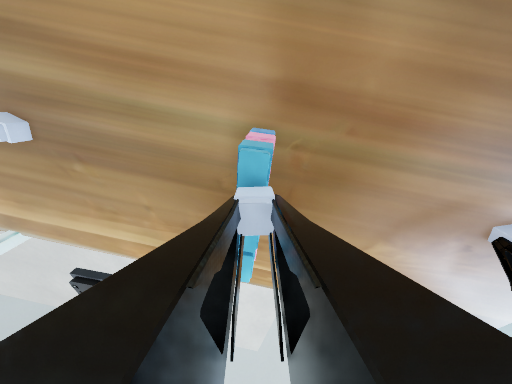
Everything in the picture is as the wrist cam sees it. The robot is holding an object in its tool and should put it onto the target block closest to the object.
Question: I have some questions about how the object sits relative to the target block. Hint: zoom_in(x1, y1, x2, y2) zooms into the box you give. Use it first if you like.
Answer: zoom_in(190, 120, 360, 290)
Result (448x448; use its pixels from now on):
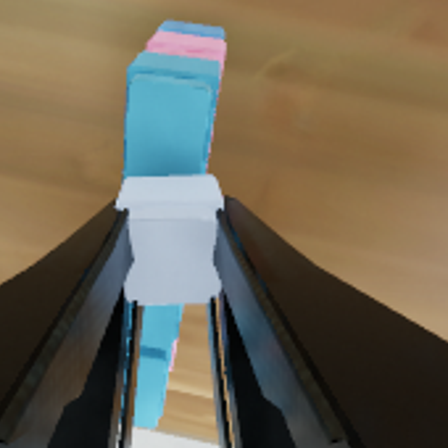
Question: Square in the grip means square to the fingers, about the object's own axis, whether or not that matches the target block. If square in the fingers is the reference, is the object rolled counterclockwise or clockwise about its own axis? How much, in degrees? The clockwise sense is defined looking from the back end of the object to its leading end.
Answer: Counterclockwise, 1°
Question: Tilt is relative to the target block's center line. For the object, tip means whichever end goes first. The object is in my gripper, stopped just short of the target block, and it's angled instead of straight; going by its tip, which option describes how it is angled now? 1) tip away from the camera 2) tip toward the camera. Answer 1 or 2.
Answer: 1
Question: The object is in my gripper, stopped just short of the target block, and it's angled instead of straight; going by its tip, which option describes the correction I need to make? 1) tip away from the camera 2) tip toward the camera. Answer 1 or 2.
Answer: 2
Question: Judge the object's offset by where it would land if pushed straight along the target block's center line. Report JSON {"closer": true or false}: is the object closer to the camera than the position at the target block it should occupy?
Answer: {"closer": false}
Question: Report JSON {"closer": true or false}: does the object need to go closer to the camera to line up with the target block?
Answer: {"closer": true}
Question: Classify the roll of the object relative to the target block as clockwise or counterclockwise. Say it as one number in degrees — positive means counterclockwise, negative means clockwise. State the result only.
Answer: 8
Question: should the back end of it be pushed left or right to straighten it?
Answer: left
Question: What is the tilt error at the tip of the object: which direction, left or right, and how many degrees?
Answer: Left, 4°
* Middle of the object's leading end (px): [171, 218]
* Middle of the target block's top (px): [162, 165]
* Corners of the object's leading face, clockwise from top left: [123, 176], [215, 174], [215, 256], [129, 258]
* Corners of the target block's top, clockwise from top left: [127, 77], [213, 88], [190, 238], [120, 228]
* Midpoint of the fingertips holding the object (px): [171, 224]
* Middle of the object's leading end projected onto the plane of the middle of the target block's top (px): [173, 206]
